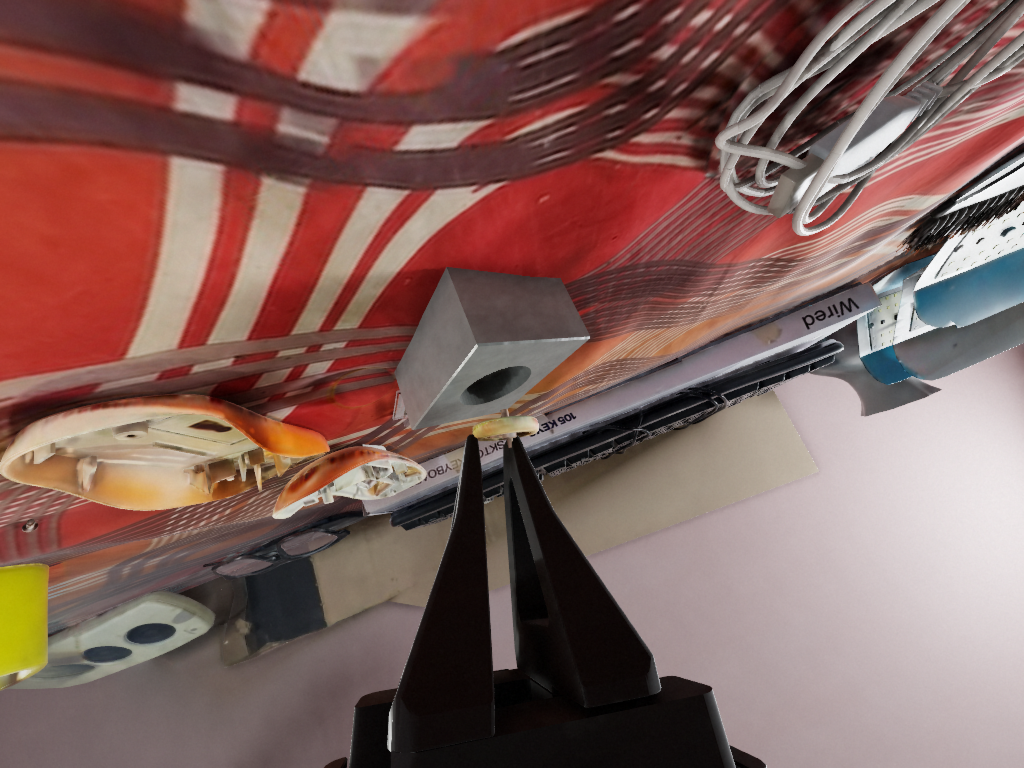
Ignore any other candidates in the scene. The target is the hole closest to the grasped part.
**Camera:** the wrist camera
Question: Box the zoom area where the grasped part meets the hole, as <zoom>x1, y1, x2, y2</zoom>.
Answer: <zoom>430, 330, 550, 450</zoom>
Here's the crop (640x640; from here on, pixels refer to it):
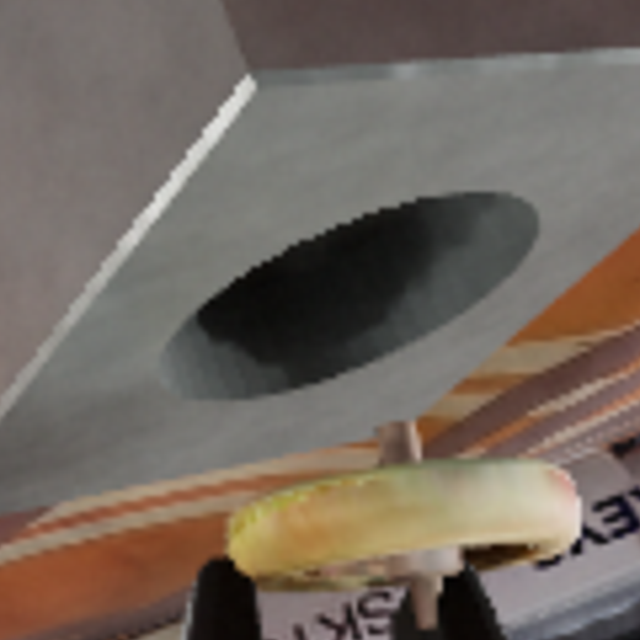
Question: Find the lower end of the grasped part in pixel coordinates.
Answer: (395, 425)
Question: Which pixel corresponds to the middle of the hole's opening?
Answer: (351, 304)
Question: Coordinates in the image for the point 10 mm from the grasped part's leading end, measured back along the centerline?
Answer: (412, 568)
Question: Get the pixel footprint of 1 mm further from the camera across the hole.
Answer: 4.8
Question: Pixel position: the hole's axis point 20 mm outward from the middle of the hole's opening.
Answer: (461, 584)
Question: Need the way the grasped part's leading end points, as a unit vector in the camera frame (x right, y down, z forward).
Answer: [-0.12, -0.96, 0.24]
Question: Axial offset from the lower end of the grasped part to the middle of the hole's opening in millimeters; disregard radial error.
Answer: 6.5 mm
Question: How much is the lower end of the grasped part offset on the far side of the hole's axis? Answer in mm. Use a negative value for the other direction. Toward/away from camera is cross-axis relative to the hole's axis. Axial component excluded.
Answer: 8.7
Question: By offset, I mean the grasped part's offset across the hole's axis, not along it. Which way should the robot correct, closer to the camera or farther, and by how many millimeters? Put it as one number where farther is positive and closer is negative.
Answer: -8.7 mm
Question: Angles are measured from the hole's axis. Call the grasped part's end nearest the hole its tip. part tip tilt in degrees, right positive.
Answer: 15
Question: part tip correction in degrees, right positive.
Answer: -15
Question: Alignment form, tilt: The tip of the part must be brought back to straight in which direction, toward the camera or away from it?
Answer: The tip must be brought back 4° away from the camera.
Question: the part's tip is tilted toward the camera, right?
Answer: yes
